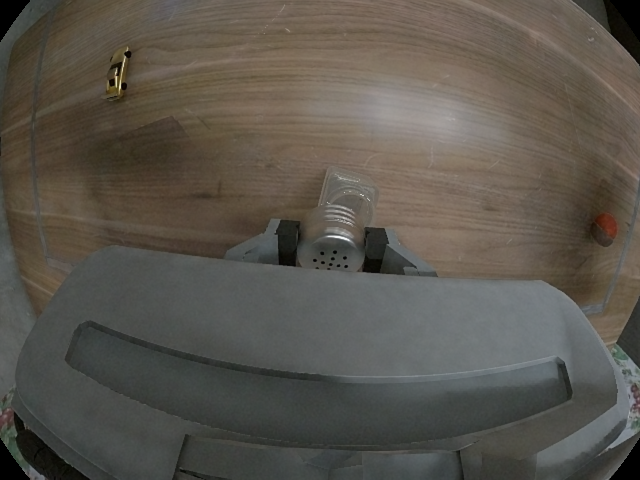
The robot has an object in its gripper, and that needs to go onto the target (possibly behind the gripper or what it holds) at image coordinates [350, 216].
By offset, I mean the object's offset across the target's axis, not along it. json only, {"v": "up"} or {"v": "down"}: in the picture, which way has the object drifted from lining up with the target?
{"v": "down"}
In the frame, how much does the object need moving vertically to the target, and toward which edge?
3.7 mm, toward the top edge
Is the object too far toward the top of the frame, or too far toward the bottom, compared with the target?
Too far toward the bottom
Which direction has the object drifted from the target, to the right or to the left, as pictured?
It has drifted to the left.
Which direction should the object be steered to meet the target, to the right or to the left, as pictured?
It should be steered to the right.
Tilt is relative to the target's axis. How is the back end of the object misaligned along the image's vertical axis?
Tilted down
